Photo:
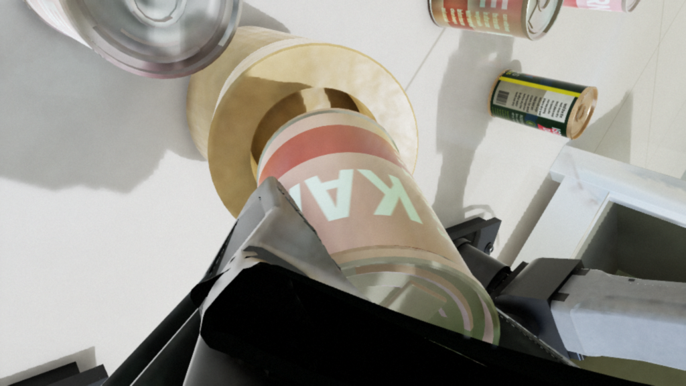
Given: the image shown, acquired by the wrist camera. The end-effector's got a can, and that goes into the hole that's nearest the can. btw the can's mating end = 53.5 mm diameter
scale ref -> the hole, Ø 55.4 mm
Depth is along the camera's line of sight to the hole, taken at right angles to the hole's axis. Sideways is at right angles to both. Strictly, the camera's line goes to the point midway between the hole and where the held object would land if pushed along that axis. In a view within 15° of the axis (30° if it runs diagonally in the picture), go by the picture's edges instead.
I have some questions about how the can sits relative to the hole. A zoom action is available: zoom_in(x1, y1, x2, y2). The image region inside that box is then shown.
zoom_in(170, 10, 540, 380)
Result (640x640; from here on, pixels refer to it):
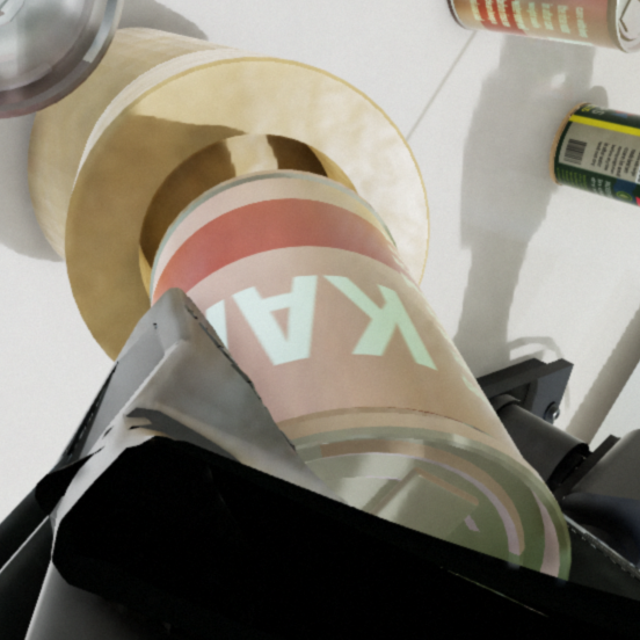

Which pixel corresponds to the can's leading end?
(277, 289)

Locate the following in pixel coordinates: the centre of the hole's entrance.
(258, 253)

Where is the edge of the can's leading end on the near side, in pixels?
(214, 185)

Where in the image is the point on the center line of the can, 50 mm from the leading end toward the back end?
(310, 439)

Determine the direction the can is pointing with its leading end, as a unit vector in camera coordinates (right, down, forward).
[-0.13, -0.49, 0.86]

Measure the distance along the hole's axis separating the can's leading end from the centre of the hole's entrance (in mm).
19.4 mm

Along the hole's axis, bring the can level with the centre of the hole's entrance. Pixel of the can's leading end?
(261, 262)

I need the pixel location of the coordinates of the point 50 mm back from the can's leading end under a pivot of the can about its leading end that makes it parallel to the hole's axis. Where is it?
(344, 403)

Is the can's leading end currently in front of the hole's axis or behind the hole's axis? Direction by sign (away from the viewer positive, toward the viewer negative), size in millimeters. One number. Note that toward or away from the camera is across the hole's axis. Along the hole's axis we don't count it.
2.4

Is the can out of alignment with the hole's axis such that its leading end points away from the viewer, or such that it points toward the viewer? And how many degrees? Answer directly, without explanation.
toward, 3.5°

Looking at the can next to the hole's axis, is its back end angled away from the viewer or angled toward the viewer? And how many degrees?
away, 3.5°

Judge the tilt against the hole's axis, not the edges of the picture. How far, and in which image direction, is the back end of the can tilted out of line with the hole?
8.3° to the left
